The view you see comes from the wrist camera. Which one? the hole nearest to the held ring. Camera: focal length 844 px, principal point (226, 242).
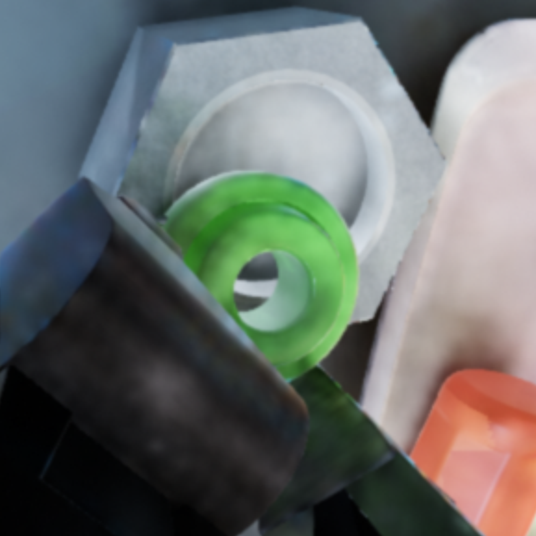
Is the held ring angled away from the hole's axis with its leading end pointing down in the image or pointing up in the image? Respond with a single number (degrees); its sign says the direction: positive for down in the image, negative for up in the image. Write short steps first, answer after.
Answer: Leading end at (243, 276)
10 mm back along its center line: (265, 288)
If it were straight, that would be at (263, 299)
The difference has a component of 10.6 px up in the image
At about 6.09 px/mm, that's 10.6 / 6.09 = 1.7 mm
Its back end leans asin(1.7 / 10) = 10° that way, so its leading end points down in the image
Answer: 10
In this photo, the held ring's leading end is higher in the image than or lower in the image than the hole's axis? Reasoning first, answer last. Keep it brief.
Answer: Leading end at (243, 276), hole at (283, 193)
Gap along the axis ≈ 8.6 mm
Pushed straight in, it lands at (228, 259)
Its miss has a component of 60.8 px down in the image
Scale that way ≈ 5.55 px/mm
Offset = 60.8 / 5.55 = 11.0 mm
Answer: Lower
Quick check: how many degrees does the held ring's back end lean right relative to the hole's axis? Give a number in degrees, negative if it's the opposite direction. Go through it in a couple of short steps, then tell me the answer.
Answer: Leading end at (243, 276)
10 mm back along its center line: (265, 288)
If it were straight, that would be at (263, 299)
The difference has a component of 3.0 px right
At about 6.28 px/mm, that's 3.0 / 6.28 = 0.5 mm
Its back end leans asin(0.5 / 10) = 3° that way, so its leading end points left
Answer: 3
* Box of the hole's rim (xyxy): [173, 79, 386, 296]
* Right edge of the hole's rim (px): (387, 185)
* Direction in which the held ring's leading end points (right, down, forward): [-0.32, -0.14, 0.94]
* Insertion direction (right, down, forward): [-0.28, -0.31, 0.91]
